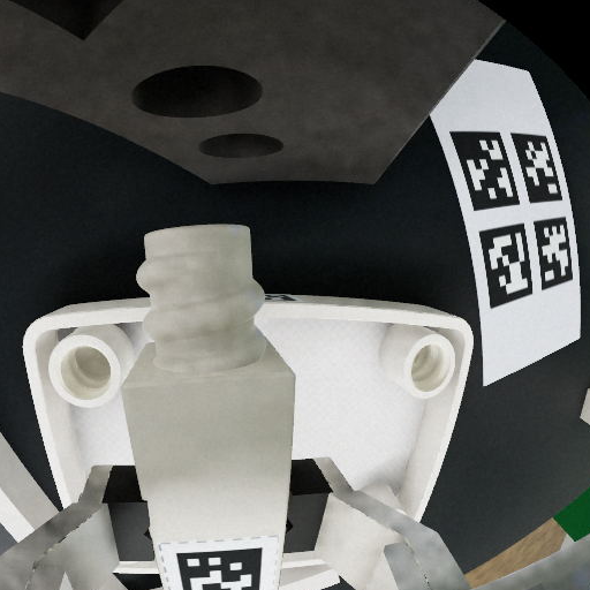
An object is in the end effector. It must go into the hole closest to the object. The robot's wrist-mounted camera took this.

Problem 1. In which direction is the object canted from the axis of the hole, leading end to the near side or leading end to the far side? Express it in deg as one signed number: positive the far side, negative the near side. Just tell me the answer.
0
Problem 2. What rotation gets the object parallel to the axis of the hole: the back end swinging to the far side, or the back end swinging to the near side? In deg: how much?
0°
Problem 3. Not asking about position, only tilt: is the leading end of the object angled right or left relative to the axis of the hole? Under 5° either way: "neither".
neither
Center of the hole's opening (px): (197, 95)
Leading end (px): (196, 229)
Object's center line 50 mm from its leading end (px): (213, 457)
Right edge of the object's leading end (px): (249, 227)
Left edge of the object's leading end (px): (144, 235)
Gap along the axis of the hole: 29 mm
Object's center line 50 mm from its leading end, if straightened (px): (208, 457)
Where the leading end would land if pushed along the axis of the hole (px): (188, 94)
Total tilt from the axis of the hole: 1°
